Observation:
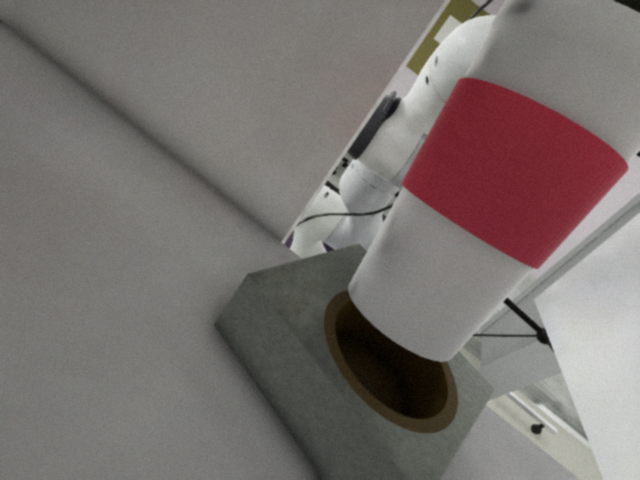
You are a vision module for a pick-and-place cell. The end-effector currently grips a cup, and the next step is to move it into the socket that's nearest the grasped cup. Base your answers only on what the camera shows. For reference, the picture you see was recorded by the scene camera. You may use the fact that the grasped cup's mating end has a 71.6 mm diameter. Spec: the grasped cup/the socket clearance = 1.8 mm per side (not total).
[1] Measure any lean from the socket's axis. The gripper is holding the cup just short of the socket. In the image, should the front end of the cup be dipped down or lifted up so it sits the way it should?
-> up
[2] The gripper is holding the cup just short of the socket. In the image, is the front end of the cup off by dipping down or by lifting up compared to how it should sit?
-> down
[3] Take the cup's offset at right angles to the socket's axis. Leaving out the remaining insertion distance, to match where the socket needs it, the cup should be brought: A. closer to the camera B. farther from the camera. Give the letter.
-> A
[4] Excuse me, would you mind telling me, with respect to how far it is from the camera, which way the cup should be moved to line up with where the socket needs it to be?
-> Nearer the camera
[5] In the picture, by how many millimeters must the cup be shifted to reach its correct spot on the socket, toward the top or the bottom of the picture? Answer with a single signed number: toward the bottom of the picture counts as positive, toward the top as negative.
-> +10.8 mm
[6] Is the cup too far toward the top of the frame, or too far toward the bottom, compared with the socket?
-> Too far toward the top
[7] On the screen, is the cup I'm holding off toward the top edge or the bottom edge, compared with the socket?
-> top
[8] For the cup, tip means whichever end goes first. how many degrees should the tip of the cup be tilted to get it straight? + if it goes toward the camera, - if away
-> -11°
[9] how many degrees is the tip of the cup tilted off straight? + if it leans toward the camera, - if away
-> +11°
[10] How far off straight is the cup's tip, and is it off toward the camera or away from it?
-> 11°, toward the camera
